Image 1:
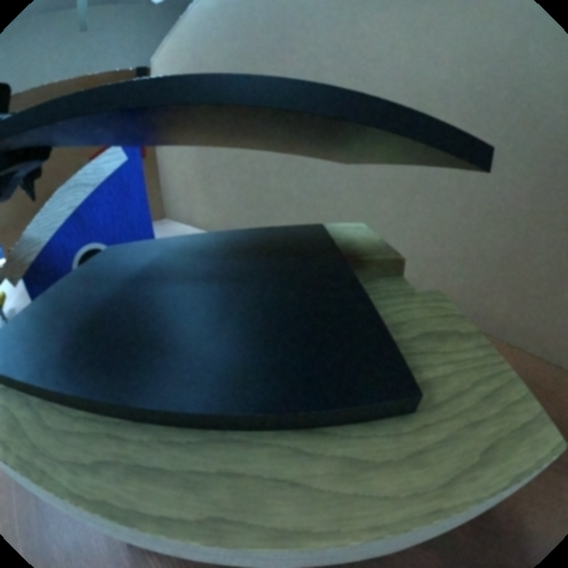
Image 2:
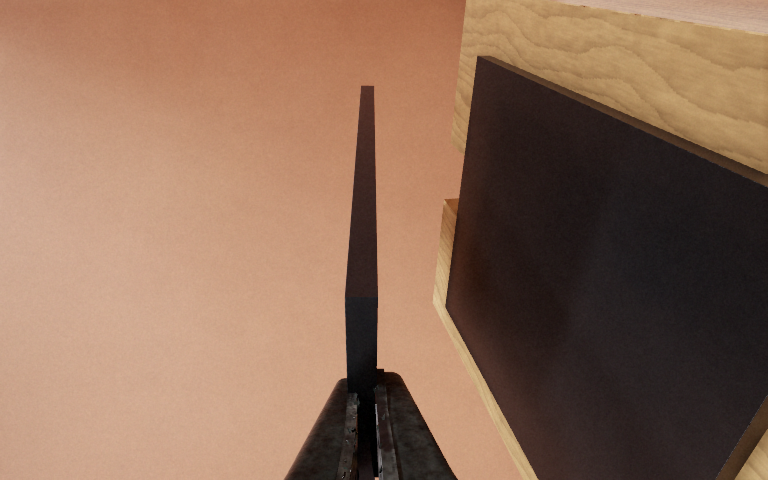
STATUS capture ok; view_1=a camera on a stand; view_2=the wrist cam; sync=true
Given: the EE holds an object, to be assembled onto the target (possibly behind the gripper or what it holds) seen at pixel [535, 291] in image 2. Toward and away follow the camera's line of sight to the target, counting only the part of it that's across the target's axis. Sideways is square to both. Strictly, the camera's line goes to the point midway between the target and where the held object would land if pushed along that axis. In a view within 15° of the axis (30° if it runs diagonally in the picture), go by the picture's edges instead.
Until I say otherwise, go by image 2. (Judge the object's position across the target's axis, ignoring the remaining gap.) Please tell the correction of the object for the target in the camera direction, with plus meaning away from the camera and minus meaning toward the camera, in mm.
-22.6 mm
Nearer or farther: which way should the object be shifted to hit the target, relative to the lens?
Nearer
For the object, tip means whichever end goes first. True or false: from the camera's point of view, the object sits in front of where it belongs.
False
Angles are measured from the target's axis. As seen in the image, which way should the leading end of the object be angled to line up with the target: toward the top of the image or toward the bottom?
top
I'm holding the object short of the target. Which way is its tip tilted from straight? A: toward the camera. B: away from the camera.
A
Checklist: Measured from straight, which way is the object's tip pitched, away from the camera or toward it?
The tip is pitched 10° toward the camera.
